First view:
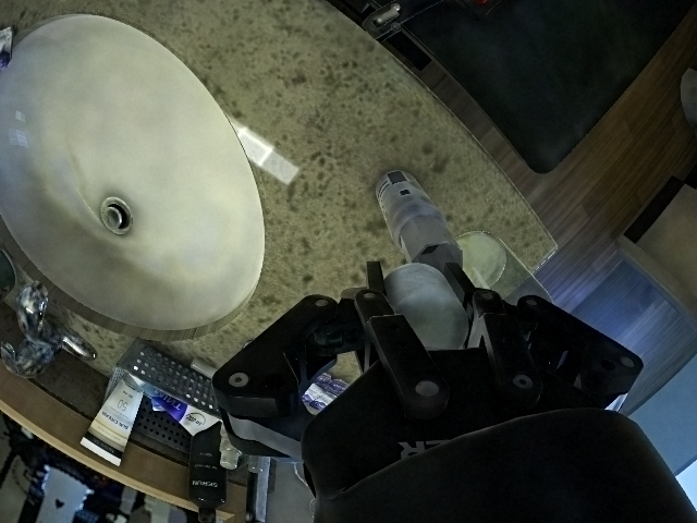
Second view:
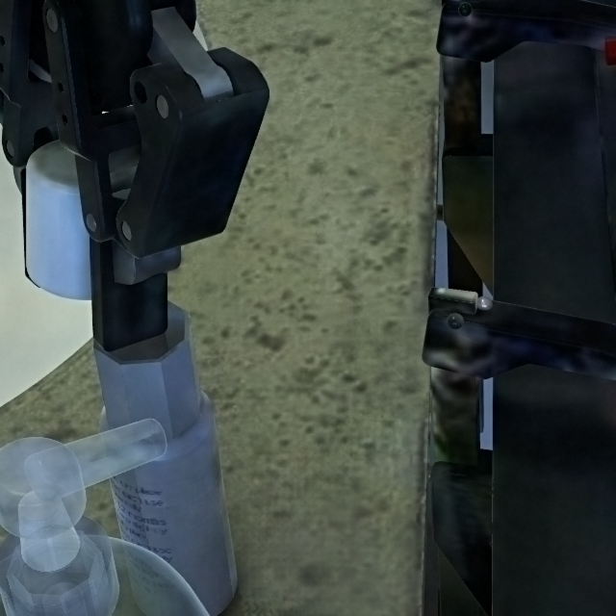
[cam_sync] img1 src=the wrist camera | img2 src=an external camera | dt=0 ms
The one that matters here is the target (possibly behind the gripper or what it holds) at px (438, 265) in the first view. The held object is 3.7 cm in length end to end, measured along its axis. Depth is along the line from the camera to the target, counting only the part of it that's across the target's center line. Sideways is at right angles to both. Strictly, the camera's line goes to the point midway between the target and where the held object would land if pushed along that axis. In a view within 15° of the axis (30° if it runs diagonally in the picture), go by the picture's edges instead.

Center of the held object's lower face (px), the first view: [413, 294]
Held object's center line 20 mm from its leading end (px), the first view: [420, 313]
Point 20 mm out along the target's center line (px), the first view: [449, 287]
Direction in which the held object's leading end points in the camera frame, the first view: [0.03, -0.33, 0.94]
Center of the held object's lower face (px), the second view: [86, 271]
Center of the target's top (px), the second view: [141, 330]
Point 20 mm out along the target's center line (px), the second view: [133, 279]
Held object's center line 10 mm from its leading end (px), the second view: [86, 242]
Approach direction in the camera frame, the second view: [0.06, 0.74, 0.67]
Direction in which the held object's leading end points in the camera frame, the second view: [-0.06, 0.85, 0.52]
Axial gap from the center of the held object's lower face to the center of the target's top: 15.7 mm
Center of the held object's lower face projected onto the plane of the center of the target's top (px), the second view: [93, 311]
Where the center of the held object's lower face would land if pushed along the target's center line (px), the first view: [407, 276]
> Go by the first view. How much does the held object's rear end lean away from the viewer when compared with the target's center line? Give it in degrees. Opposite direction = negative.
-13
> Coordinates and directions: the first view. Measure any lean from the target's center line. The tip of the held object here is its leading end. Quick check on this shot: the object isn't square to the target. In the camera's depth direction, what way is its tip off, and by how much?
Away from the camera, 13°
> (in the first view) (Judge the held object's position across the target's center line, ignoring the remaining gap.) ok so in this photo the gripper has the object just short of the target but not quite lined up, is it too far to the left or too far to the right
too far to the left
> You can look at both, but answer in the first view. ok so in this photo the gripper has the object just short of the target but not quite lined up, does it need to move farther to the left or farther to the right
farther to the right
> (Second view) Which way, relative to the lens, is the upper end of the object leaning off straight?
Away from the lens
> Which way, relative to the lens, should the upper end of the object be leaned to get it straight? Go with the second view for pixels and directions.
Toward the lens
